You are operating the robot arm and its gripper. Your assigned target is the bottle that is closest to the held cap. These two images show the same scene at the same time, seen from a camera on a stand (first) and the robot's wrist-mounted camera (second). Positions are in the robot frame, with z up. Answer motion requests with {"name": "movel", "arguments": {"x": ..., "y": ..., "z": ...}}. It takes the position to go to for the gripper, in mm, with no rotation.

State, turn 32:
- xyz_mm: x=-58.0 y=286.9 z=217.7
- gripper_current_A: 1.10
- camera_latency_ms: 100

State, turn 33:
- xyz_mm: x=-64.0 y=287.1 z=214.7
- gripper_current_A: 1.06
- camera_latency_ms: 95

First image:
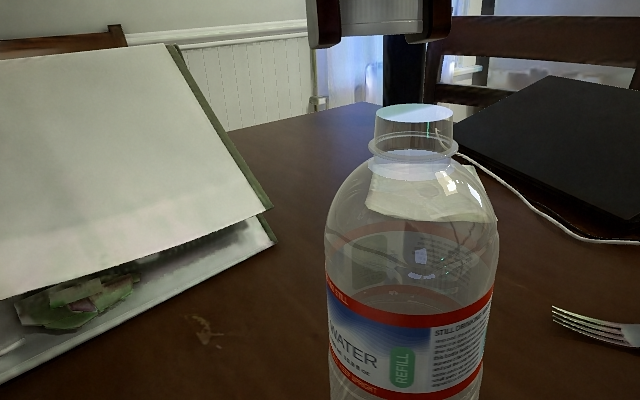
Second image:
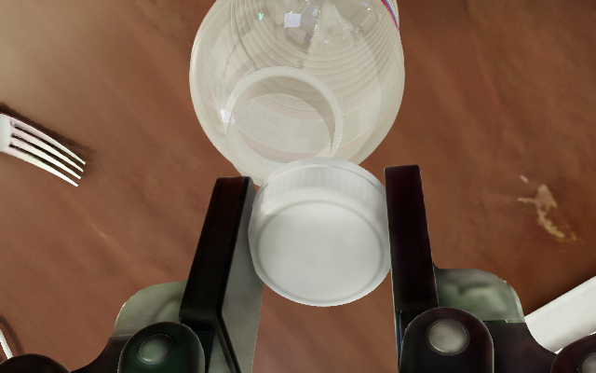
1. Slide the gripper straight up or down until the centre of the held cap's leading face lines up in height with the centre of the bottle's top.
{"name": "movel", "arguments": {"x": -64.0, "y": 287.1, "z": 190.9}}
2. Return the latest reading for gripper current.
1.06 A
